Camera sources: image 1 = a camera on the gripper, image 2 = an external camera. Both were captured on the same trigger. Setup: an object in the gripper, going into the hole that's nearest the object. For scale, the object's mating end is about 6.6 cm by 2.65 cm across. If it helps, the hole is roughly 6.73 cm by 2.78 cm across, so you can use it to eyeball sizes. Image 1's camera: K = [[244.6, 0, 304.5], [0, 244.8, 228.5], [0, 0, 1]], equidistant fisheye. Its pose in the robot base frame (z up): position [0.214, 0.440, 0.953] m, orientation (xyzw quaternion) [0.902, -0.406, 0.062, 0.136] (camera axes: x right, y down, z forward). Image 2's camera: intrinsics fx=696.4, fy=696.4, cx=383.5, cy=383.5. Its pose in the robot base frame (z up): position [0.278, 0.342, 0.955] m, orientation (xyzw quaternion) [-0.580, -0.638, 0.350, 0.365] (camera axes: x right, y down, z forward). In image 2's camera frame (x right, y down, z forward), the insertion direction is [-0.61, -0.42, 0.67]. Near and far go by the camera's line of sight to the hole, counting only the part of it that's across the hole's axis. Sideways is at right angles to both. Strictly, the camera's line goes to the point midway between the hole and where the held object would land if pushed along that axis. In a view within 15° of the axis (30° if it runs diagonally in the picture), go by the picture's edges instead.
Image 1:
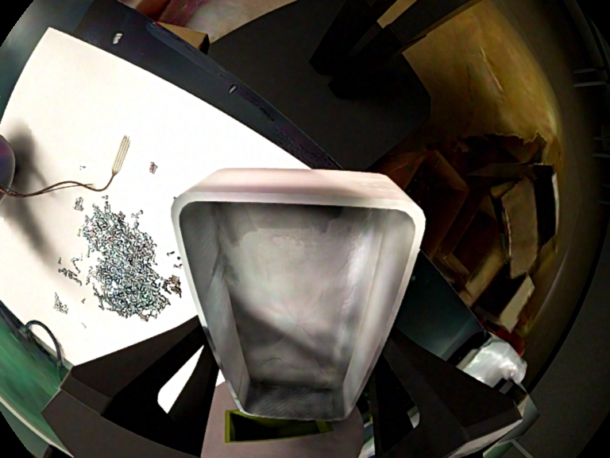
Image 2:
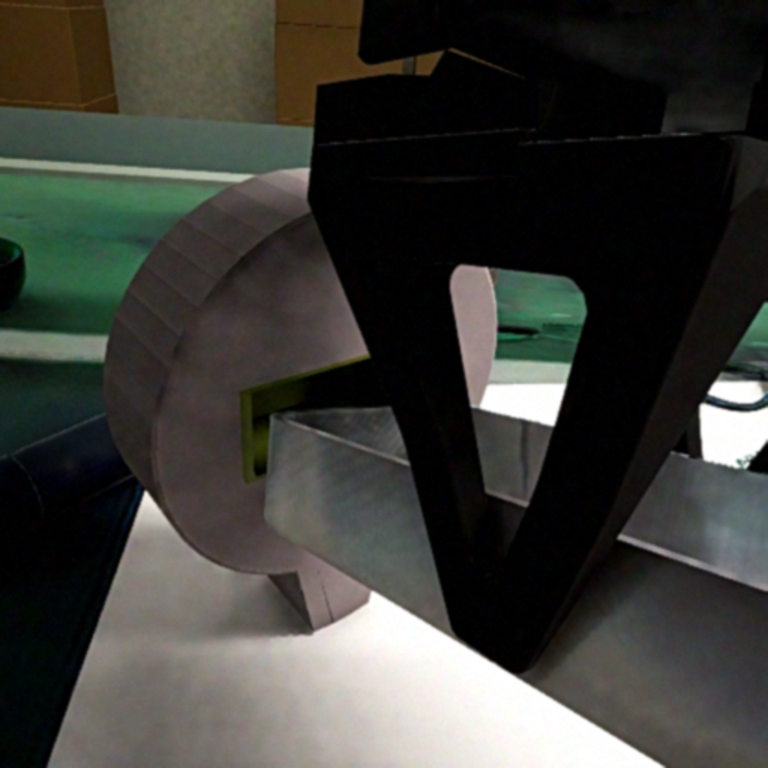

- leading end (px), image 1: [295, 402]
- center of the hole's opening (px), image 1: [276, 422]
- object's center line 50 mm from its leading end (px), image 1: [295, 365]
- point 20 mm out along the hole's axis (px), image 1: [275, 407]
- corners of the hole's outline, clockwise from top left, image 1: [229, 411], [318, 402], [328, 430], [229, 441]
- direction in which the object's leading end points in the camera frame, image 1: [-0.03, 0.89, 0.45]
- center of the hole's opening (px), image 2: [352, 403]
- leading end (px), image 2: [363, 454]
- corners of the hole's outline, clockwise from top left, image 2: [251, 392], [440, 336], [432, 411], [254, 477]
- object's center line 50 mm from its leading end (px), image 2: [509, 509]
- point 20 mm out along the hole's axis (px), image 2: [394, 434]
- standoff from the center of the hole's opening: 23.2 mm
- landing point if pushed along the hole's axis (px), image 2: [316, 415]
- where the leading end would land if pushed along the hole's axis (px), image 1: [294, 420]
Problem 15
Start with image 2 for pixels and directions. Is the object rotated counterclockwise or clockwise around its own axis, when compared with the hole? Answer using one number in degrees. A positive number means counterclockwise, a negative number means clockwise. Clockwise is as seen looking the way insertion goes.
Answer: -14
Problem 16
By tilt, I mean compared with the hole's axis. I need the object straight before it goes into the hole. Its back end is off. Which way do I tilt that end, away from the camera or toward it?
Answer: Away from the camera.
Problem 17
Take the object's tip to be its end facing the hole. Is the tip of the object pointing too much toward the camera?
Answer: No
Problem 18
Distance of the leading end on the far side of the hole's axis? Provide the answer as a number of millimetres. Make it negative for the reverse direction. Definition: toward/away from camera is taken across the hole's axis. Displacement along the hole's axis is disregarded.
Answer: -8.9
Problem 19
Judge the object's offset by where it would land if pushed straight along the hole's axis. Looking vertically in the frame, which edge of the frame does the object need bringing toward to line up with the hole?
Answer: The top edge
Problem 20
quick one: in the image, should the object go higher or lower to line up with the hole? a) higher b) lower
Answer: a
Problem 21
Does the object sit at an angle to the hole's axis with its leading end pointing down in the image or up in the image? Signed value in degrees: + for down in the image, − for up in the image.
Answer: 13
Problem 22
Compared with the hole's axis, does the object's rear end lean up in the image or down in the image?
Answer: up
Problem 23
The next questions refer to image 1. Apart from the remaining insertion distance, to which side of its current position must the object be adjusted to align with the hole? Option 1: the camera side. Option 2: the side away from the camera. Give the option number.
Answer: 1
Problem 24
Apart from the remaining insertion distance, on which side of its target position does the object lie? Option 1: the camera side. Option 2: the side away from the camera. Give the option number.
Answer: 2
